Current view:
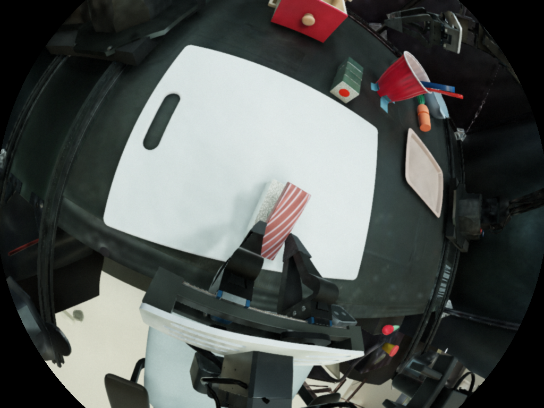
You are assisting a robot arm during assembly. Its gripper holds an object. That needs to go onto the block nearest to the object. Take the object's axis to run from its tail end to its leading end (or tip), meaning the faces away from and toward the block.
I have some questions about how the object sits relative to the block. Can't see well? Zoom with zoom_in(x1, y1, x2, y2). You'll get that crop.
zoom_in(200, 130, 340, 270)
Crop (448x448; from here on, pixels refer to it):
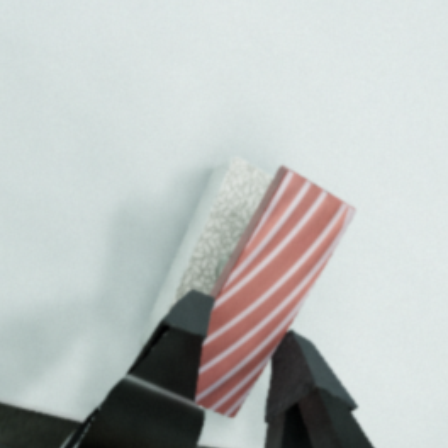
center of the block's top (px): (239, 273)
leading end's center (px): (254, 291)
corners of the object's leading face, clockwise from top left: (280, 163), (348, 201), (230, 405), (163, 377)
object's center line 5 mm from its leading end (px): (257, 297)
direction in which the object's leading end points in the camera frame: [-0.15, -0.25, 0.96]
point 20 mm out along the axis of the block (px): (262, 274)
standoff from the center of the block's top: 14 mm
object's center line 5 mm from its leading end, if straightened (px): (260, 292)

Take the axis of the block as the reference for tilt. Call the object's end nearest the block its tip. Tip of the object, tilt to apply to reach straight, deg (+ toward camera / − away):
9°

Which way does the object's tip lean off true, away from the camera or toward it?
Away

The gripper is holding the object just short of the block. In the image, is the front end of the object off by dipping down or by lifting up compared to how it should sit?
up

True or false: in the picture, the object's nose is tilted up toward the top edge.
True
